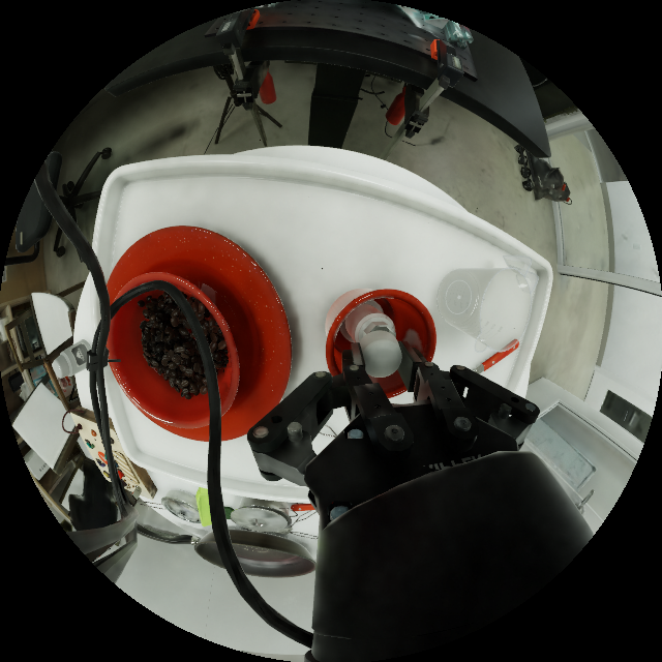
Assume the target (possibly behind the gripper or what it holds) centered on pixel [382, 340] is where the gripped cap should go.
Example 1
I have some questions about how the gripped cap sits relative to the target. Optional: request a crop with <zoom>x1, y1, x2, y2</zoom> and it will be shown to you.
<zoom>310, 300, 420, 410</zoom>
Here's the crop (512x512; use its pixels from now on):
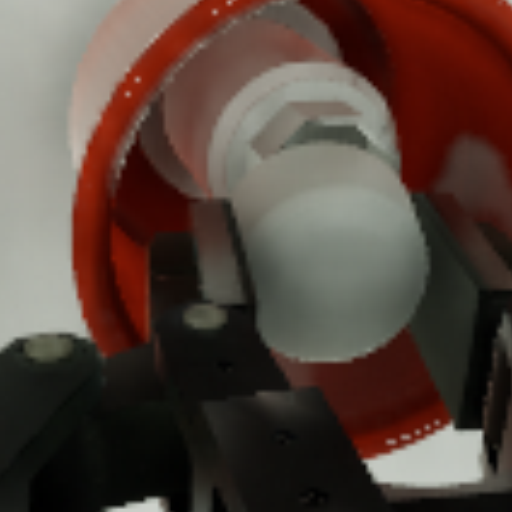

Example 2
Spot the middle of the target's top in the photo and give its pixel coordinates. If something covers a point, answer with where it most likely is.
(334, 187)

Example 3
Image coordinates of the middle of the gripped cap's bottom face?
(316, 236)

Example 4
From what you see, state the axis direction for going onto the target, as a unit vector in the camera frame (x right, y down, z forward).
[-0.11, -0.27, 0.96]

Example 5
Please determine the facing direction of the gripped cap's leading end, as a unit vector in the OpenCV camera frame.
[0.01, -0.37, 0.93]

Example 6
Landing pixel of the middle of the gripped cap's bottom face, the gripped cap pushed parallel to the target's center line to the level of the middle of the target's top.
(291, 207)

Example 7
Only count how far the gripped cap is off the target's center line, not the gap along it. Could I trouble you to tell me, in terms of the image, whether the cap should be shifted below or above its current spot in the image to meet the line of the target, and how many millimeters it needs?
Above, 3 mm

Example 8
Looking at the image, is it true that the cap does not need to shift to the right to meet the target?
No

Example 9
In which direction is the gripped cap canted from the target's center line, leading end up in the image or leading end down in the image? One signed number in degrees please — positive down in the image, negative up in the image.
-5.9

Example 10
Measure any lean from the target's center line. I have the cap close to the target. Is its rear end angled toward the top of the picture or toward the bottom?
Bottom
